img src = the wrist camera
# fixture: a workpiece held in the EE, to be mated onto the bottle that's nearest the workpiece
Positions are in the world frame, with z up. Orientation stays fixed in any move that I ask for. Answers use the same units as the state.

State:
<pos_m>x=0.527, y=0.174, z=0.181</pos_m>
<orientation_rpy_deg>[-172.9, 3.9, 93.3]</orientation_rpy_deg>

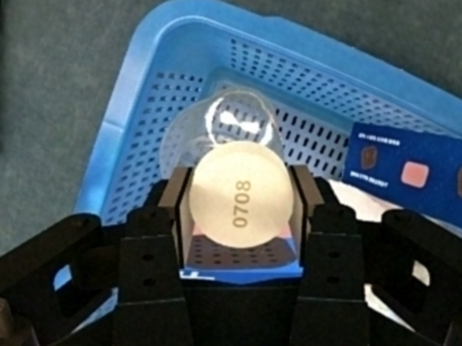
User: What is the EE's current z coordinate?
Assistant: 0.181
